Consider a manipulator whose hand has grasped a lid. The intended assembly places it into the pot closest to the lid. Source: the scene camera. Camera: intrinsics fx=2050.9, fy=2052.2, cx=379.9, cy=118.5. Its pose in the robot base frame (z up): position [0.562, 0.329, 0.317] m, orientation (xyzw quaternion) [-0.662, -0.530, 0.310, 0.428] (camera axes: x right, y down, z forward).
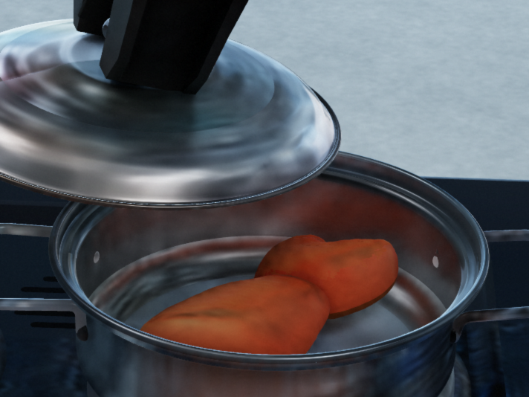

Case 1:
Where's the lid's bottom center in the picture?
[133, 119]

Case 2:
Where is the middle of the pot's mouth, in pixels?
[270, 242]

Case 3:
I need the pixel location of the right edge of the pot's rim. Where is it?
[481, 242]

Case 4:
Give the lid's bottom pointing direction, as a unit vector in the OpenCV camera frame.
[-0.13, 0.91, 0.40]

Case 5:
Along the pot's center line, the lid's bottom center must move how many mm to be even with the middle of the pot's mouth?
26.5 mm

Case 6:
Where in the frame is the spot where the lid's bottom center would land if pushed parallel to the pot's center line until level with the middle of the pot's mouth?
[134, 221]

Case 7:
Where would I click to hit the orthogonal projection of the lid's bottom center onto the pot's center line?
[273, 139]

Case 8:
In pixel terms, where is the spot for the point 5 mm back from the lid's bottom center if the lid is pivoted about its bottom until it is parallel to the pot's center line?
[132, 99]

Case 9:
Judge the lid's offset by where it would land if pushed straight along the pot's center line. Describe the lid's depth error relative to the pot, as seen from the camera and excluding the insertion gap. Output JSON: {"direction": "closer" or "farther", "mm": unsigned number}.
{"direction": "farther", "mm": 9.7}

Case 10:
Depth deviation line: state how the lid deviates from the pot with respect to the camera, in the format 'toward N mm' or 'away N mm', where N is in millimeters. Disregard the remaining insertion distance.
away 9.7 mm

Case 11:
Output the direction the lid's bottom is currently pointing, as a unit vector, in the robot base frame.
[0.01, -0.10, -1.00]

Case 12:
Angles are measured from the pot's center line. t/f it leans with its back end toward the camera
false

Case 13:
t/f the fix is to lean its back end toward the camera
true

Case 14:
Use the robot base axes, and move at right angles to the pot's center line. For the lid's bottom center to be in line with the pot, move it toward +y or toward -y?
+y

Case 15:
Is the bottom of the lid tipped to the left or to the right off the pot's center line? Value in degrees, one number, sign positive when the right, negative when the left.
-5

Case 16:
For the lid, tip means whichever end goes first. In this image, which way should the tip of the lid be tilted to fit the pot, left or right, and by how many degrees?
Right, 5 degrees

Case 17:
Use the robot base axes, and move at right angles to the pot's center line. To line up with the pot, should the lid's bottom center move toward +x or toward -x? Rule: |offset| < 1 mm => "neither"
+x

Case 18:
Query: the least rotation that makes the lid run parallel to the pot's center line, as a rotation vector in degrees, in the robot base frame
[6, 1, 0]

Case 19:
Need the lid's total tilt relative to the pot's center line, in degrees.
6
